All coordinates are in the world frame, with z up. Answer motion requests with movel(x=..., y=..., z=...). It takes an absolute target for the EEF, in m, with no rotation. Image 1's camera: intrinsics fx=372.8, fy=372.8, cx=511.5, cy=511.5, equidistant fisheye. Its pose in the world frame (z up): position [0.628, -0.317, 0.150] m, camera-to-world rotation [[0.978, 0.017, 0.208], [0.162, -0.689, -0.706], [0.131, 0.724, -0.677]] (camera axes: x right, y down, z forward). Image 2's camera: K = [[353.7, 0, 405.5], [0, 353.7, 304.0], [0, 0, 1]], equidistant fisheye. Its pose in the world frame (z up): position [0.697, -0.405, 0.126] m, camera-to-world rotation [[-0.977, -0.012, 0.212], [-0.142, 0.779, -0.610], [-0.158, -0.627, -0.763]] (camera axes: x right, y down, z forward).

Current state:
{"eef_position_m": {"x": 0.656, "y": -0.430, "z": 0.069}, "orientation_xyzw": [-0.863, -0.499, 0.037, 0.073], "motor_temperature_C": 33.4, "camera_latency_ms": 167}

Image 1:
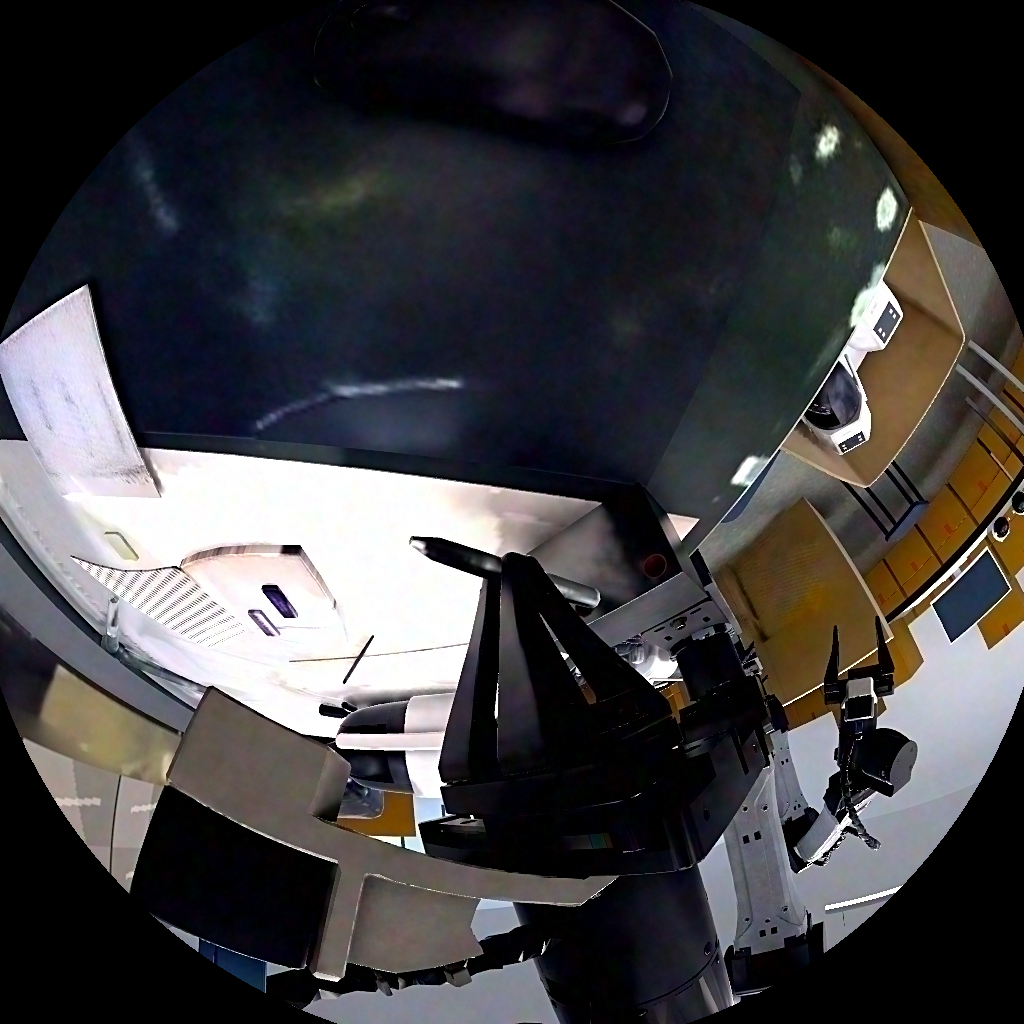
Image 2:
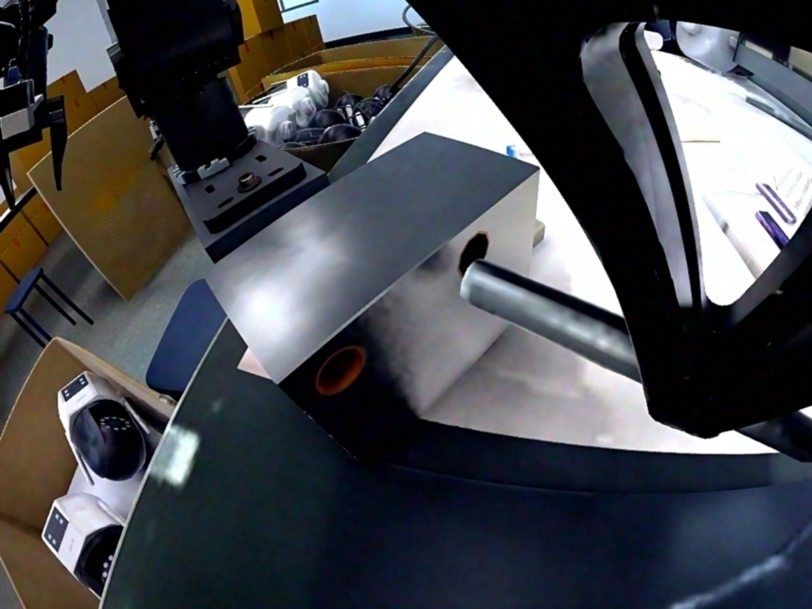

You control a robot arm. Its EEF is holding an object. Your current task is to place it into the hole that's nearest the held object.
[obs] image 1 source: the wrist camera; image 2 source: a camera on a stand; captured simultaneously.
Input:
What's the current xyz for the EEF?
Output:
{"x": 0.656, "y": -0.430, "z": 0.069}
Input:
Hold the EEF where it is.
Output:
movel(x=0.656, y=-0.430, z=0.069)
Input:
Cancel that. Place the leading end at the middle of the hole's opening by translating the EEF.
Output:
movel(x=0.656, y=-0.439, z=0.068)
